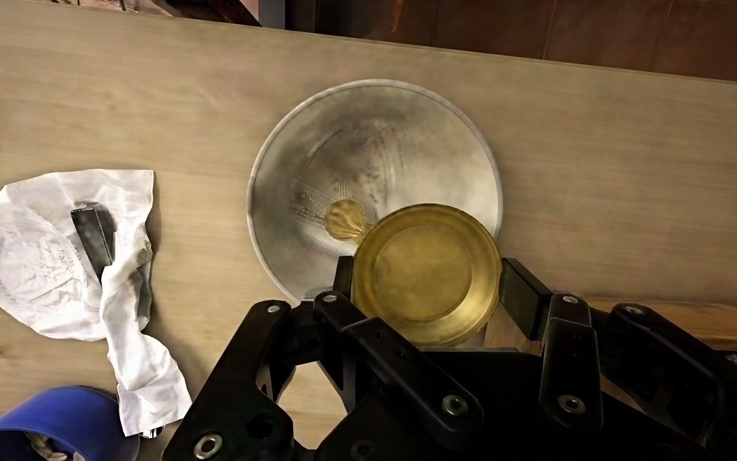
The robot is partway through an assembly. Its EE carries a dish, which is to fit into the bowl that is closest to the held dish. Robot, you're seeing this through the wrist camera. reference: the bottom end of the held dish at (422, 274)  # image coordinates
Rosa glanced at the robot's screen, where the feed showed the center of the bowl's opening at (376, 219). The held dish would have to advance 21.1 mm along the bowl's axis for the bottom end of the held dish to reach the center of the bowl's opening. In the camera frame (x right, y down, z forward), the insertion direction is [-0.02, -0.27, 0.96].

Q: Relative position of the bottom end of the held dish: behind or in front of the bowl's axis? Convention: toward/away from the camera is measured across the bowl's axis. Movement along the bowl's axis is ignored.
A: behind
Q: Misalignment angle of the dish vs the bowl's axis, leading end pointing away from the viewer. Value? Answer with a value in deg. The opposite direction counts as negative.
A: 7
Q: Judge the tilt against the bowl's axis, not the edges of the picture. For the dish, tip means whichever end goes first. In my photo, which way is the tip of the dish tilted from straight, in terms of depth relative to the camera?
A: Away from the camera
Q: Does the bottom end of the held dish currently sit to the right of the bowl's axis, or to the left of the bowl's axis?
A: right
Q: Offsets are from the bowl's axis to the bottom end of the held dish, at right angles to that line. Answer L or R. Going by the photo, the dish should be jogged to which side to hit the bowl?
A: L
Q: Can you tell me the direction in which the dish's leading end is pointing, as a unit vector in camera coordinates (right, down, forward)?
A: [-0.02, -0.15, 0.99]
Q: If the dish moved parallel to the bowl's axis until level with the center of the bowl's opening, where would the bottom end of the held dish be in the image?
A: (416, 259)
